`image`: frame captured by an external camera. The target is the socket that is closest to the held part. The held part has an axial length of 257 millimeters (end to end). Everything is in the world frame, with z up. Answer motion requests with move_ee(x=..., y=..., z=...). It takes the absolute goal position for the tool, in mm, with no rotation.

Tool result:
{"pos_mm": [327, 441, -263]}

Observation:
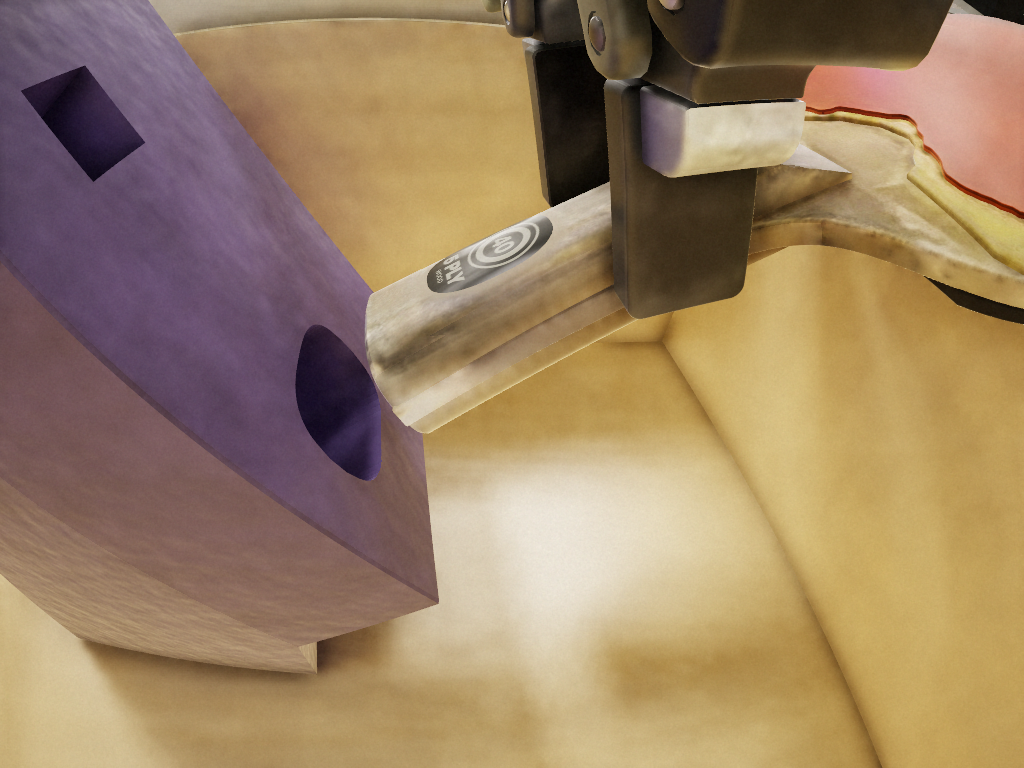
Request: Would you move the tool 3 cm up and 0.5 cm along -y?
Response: move_ee(x=327, y=436, z=-233)
